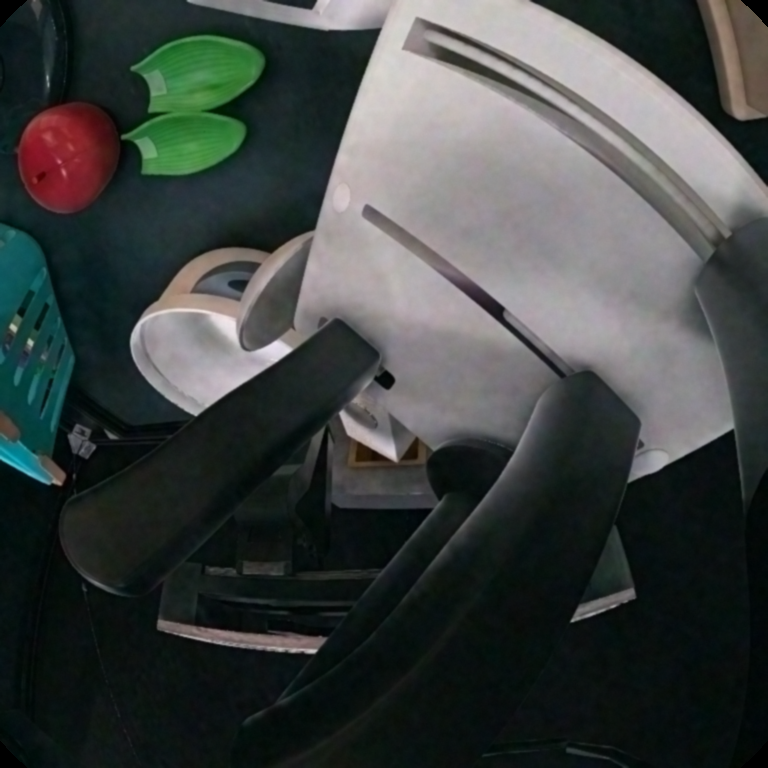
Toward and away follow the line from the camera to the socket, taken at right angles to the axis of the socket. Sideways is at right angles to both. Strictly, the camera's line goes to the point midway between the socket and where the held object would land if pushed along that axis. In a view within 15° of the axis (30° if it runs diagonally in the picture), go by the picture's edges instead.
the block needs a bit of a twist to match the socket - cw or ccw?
ccw

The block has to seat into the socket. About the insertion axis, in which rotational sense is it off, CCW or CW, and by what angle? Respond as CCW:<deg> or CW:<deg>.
CW:28

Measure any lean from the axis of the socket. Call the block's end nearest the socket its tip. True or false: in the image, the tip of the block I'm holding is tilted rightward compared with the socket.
False

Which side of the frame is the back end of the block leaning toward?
Right
